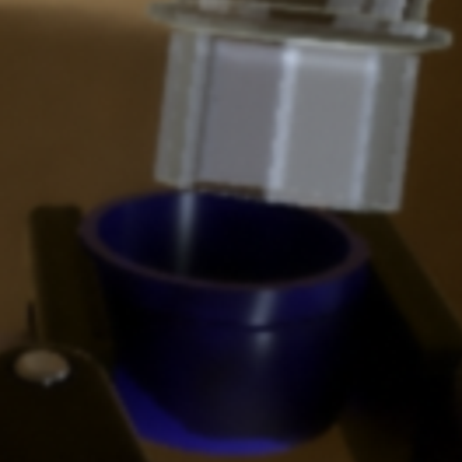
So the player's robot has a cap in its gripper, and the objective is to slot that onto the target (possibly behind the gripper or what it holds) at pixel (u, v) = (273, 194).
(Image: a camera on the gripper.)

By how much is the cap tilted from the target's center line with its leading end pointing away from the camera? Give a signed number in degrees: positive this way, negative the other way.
-15
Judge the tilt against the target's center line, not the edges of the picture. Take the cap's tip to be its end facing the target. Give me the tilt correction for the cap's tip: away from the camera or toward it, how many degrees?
Away from the camera, 15°
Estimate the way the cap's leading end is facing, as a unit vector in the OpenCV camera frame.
[0.01, -0.95, -0.30]
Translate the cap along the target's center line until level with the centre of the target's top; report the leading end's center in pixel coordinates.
x=227, y=188
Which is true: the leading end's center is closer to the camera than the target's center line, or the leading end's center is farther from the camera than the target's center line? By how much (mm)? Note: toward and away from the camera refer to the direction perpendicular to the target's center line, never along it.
Hard to tell from this view: somewhere between 6 mm closer and 19 mm farther. I'd look again from closer, or from another side.
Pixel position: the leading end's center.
x=221, y=234
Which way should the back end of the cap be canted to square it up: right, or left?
It should be canted left.
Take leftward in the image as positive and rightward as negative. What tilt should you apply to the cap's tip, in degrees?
-2°
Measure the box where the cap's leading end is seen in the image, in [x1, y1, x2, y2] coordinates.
[79, 187, 369, 290]
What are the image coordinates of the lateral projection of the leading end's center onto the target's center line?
x=267, y=240
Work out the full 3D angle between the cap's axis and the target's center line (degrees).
16 degrees
